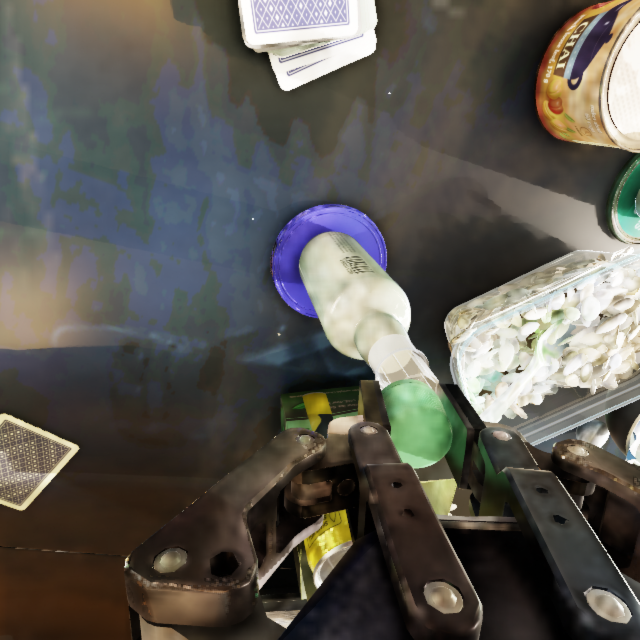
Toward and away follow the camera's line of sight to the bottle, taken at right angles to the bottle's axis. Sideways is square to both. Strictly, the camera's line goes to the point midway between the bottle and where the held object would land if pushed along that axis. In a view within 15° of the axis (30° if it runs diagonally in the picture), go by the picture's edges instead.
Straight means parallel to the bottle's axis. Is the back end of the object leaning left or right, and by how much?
Left, 6°
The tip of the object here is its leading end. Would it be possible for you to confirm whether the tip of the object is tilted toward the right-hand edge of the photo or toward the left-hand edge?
It is tilted toward the right-hand edge.
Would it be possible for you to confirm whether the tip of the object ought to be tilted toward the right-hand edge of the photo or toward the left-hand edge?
It ought to be tilted toward the left-hand edge.
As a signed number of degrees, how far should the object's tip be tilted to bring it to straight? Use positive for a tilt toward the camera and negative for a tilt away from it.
+15°
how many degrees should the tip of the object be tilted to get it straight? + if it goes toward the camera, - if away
+15°
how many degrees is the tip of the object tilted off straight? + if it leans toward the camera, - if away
-15°
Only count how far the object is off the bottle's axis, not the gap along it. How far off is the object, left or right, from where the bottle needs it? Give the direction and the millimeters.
6.3 mm left
